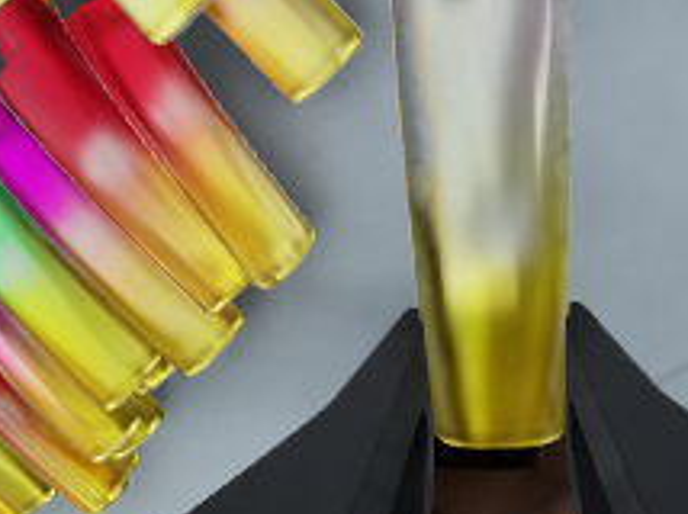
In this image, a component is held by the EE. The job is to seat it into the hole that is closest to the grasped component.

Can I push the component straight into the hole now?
No. Tilt the component's tail end 5° right and 8° away from the camera, pivoting on its leading end. Move the component 5 mm left. Then guide it straight in.
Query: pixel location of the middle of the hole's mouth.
(469, 445)
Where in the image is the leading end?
(500, 429)
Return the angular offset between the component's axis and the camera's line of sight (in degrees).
46
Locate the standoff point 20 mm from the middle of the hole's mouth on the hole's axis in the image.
(476, 339)
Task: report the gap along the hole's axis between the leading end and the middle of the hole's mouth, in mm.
3
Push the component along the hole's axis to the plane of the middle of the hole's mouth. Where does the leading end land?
(498, 446)
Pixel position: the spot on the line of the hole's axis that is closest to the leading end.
(470, 429)
